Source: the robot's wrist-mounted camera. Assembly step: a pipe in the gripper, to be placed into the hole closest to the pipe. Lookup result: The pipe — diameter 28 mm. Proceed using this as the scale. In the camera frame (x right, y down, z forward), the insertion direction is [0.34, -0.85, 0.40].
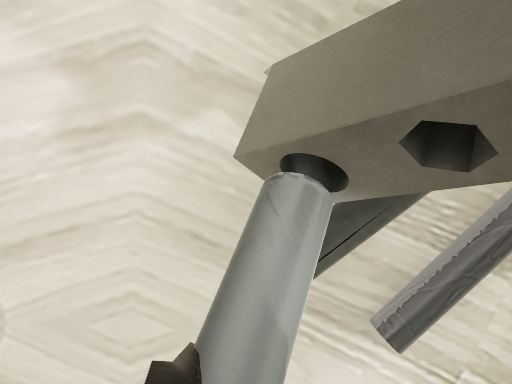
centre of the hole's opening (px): x=313, y=173
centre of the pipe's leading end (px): x=296, y=197
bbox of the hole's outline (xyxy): [279, 153, 348, 192]
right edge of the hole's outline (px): x=348, y=185
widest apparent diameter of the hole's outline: 72 px
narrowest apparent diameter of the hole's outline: 34 px
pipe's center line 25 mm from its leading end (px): x=278, y=249
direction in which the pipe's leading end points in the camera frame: [0.31, -0.71, 0.63]
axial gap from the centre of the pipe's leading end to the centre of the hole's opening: 15 mm
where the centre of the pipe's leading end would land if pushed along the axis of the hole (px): x=308, y=164
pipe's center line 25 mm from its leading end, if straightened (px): x=275, y=257
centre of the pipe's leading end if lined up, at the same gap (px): x=302, y=206
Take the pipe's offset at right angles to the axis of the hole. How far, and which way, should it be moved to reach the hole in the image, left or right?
3 mm right
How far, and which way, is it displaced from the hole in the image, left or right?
3 mm left
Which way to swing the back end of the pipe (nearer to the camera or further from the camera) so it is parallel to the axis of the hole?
further
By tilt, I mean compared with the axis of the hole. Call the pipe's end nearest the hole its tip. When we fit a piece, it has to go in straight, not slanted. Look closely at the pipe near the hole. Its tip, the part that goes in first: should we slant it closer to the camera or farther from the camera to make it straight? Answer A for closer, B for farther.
A
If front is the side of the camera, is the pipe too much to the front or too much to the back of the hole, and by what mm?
Too much to the front, 6 mm.
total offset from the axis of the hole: 7 mm
